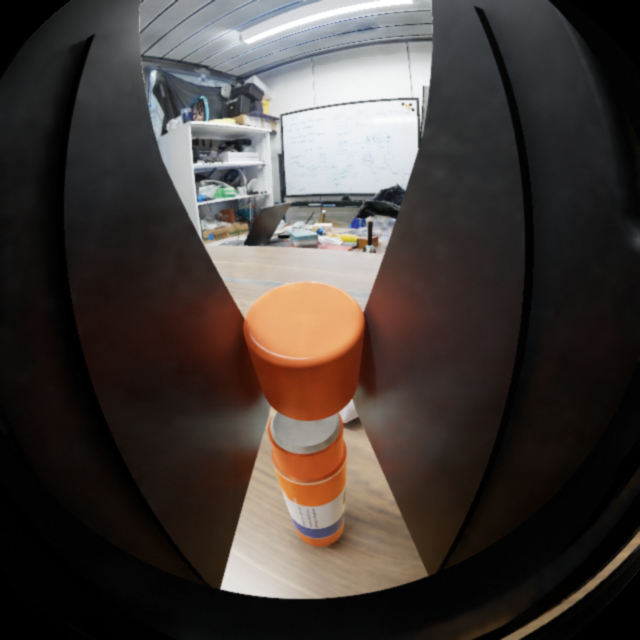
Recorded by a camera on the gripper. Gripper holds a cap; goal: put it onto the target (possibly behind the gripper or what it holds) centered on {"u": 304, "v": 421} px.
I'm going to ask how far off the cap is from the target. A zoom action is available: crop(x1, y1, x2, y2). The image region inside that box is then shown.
crop(180, 220, 460, 500)
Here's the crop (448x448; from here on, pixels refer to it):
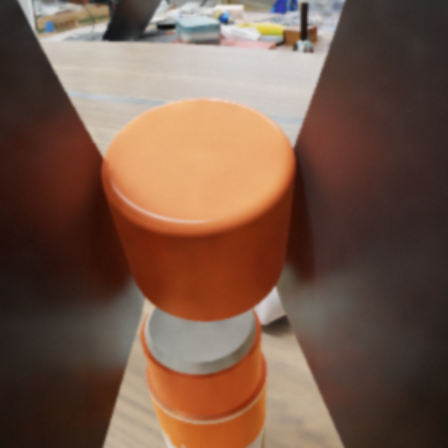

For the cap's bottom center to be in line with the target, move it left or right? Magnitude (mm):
2.8 mm left

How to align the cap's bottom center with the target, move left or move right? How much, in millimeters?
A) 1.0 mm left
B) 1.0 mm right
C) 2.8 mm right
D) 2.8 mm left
D

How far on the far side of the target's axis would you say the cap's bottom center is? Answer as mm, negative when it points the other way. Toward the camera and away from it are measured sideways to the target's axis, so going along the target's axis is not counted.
0.1

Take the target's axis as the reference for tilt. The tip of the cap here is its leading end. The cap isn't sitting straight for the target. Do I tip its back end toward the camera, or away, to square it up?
Away

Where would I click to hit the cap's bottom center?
(207,252)

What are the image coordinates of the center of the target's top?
(199,321)

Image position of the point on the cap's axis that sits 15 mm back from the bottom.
(201,196)

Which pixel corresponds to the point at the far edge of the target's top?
(195,284)

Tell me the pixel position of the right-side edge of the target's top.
(255,315)

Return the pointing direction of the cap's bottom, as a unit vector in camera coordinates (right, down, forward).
[0.03, 0.72, 0.69]

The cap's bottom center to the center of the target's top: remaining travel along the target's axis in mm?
17.8 mm

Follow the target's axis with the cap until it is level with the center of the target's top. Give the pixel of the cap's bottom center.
(213,320)

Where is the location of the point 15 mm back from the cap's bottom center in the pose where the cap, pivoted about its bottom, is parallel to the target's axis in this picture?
(200,178)
